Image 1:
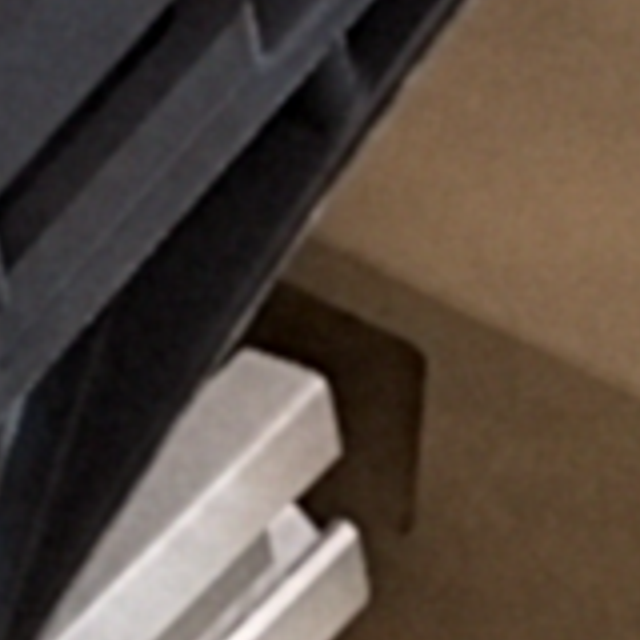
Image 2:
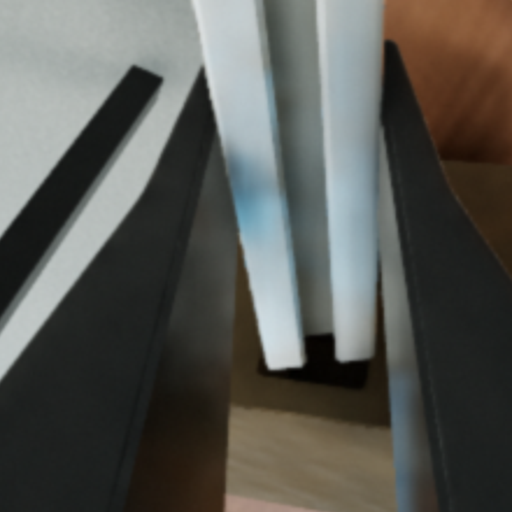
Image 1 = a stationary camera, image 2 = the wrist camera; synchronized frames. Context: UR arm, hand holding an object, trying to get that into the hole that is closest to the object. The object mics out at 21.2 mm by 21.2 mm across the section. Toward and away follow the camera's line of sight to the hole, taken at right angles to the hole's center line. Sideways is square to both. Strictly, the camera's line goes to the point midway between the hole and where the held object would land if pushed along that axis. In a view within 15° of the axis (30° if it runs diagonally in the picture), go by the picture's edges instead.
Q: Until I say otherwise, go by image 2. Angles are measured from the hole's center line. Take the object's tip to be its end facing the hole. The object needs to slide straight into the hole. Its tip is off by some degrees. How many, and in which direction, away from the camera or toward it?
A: 6 degrees, away from the camera.
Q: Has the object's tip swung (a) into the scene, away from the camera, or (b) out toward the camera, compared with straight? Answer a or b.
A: a
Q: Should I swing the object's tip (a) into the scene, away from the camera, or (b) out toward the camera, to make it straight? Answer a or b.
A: b
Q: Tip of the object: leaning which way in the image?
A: Left
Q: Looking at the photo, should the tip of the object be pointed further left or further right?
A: It should be pointed further right.
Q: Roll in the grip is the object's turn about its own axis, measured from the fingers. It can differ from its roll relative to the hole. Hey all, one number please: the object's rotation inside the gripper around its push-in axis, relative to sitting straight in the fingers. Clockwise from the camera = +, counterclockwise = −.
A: -6°
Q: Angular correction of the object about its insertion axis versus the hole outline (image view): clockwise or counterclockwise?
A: clockwise
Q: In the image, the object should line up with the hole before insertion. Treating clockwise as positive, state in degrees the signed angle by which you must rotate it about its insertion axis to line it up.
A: +17°
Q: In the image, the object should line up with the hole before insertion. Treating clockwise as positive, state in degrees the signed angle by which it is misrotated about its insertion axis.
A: -17°
